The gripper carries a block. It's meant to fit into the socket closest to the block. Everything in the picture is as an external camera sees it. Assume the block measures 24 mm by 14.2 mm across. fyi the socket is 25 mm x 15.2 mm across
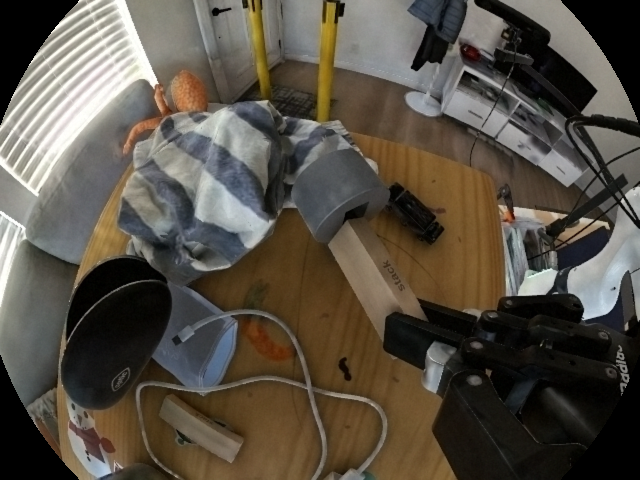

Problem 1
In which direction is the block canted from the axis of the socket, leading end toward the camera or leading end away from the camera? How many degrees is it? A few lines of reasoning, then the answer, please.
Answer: If it were straight, the block would be seen about 73° from end-on
It's seen about 69° from end-on
Its tail end leans 73 - 69 = 4° toward the camera, so its leading end points away from the camera
So: Away, 4 deg
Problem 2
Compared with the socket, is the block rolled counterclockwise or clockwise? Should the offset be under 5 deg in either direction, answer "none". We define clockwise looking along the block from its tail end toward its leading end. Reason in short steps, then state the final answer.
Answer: Across its leading end, its midline runs from (336, 242) to (356, 217)
Matched to the socket, that would run from (343, 240) to (347, 220)
So it's rolled about 27° clockwise
So: Clockwise
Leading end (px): (345, 231)
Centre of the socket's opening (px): (354, 217)
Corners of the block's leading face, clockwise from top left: (346, 219), (364, 216), (344, 240), (327, 244)
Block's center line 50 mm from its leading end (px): (391, 307)
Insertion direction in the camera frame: [-0.48, -0.82, 0.32]
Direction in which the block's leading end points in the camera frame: [-0.45, -0.81, 0.38]
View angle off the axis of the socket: 71 deg
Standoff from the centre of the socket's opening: 3.2 mm
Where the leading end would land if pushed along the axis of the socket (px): (342, 226)
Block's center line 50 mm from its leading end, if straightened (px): (392, 307)
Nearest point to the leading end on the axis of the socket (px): (357, 222)
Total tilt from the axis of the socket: 4 deg
